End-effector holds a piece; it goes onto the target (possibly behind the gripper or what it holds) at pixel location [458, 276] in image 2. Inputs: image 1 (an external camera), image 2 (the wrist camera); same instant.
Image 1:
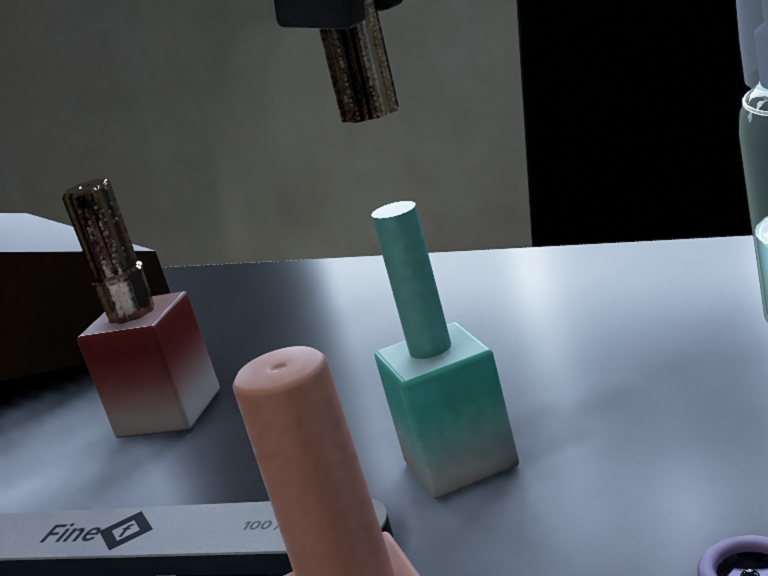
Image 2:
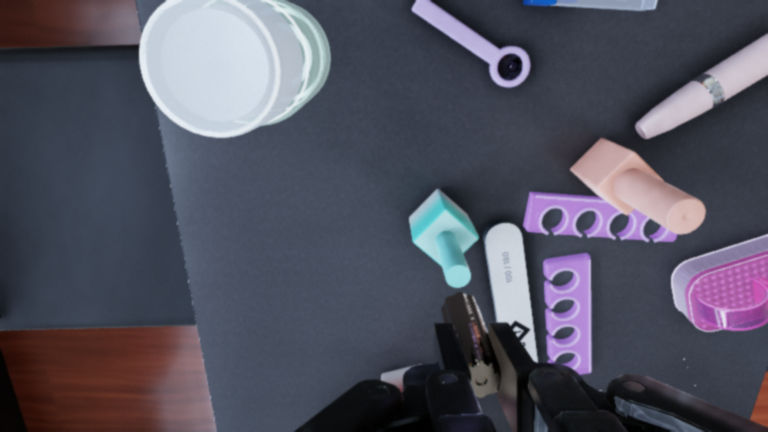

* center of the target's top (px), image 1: (393, 209)
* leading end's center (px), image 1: (370, 113)
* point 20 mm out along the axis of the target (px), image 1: (373, 136)
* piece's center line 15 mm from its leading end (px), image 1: (356, 55)
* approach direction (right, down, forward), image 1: [0.25, 0.90, 0.35]
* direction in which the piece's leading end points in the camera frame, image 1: [0.22, 0.91, 0.36]
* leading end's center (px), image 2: (459, 308)
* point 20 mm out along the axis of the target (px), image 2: (465, 299)
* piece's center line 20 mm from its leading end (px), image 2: (468, 336)
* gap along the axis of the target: 25.0 mm
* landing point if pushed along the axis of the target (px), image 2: (450, 279)
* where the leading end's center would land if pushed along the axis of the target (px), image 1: (394, 205)
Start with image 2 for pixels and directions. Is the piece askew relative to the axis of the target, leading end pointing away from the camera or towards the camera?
away
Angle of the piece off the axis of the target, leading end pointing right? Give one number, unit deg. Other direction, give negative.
0
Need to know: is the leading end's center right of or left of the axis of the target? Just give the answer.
left
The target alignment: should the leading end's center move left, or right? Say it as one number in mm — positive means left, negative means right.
-3.6
